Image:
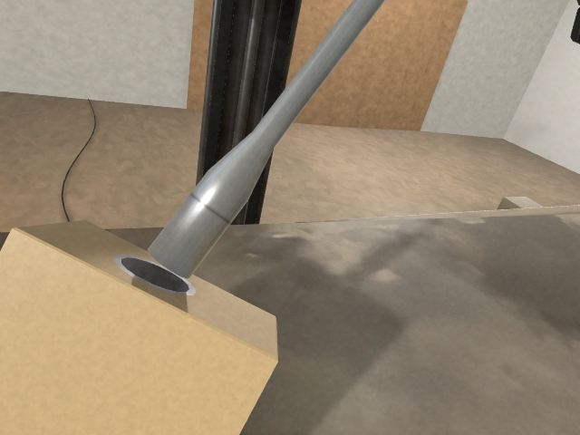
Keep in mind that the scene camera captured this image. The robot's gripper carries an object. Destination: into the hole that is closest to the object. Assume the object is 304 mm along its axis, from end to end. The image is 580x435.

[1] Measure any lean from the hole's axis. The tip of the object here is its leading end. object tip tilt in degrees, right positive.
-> -8
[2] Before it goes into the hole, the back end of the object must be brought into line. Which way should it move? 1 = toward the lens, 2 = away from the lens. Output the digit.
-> 1
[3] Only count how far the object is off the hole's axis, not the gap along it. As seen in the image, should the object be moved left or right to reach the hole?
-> Left
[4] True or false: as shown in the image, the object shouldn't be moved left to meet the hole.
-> False
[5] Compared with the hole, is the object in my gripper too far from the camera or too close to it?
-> It's too far from the camera.
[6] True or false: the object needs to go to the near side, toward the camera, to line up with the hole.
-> True
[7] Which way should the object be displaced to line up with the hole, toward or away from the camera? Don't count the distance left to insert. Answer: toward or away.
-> toward
